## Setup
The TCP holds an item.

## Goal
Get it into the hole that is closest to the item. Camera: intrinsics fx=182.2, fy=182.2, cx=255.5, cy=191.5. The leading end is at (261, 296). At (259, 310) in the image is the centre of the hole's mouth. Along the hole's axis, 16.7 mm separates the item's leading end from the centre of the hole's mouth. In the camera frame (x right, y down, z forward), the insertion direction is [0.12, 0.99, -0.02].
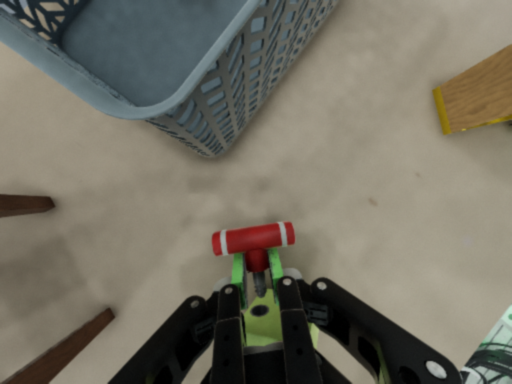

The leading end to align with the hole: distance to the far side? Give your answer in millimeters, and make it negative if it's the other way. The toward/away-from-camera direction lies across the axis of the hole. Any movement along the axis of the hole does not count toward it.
9.7
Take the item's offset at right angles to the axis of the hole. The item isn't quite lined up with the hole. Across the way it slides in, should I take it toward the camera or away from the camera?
away
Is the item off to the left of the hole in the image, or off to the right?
It's off to the right.
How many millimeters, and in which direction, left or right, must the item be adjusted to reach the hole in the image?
3.0 mm, left
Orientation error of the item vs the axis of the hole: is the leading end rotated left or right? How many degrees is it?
right, 1.0°
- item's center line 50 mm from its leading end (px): (253, 234)
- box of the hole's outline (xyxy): [251, 305, 267, 315]
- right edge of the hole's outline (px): (267, 309)
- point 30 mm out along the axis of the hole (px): (255, 275)
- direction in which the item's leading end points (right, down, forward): [0.13, 0.99, -0.02]
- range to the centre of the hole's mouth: 18.5 cm
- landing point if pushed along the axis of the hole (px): (264, 317)
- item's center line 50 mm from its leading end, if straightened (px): (254, 234)
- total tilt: 1.0°
